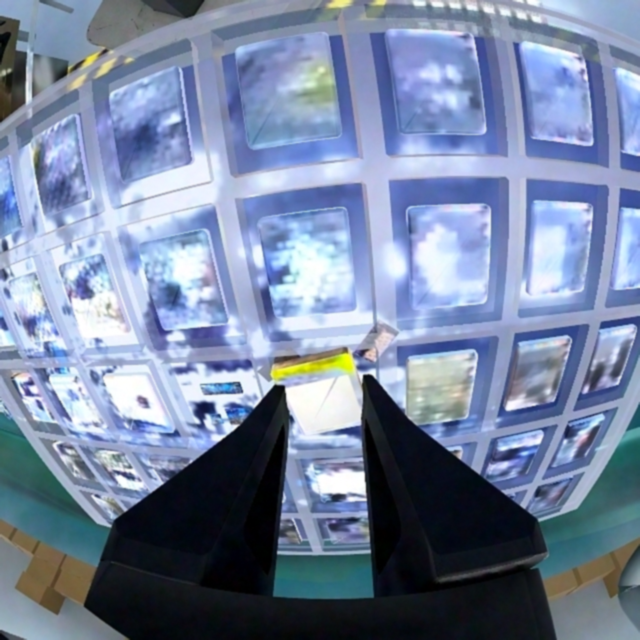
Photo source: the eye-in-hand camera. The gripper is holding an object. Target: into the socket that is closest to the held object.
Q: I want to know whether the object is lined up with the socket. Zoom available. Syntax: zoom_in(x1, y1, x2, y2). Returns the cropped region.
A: zoom_in(140, 270, 430, 560)
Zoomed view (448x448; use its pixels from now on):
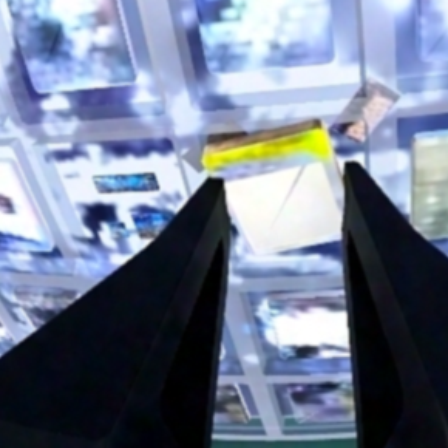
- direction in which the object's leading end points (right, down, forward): [0.03, -0.50, 0.87]
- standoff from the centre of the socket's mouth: 1 mm
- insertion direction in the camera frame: [0.05, -0.44, 0.89]
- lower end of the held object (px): [284, 186]
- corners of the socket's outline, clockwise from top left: [197, 134], [368, 120], [372, 270], [234, 279]
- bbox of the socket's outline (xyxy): [197, 120, 372, 279]
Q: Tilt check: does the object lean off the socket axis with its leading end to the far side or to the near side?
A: near side
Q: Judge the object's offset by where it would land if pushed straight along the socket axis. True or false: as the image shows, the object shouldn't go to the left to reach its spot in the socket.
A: True
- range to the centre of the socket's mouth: 12.2 cm
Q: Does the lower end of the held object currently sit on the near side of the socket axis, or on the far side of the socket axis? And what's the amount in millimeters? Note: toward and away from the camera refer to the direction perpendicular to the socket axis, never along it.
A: 9 mm to the near side
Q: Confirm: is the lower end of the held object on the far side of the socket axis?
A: no
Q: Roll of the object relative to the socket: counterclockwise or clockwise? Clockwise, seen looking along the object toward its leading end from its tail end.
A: counterclockwise
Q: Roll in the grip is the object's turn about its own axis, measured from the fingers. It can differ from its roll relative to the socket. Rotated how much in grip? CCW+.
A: +17°
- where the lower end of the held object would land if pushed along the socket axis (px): [284, 182]
